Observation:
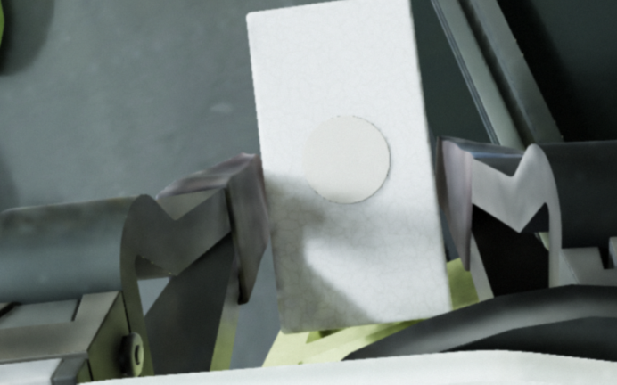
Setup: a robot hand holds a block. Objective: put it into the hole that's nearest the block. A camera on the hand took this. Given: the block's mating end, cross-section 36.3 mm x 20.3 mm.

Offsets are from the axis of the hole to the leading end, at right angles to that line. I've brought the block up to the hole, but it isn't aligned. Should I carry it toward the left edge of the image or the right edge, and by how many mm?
The left edge, 2 mm
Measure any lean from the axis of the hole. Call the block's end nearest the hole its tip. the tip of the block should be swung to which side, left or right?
right
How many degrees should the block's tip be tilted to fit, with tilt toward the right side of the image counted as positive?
15°
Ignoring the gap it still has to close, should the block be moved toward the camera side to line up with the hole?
Yes
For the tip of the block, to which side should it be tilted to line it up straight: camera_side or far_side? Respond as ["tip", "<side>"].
["tip", "far_side"]
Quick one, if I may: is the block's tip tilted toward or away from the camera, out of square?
Toward
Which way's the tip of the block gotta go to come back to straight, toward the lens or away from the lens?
Away
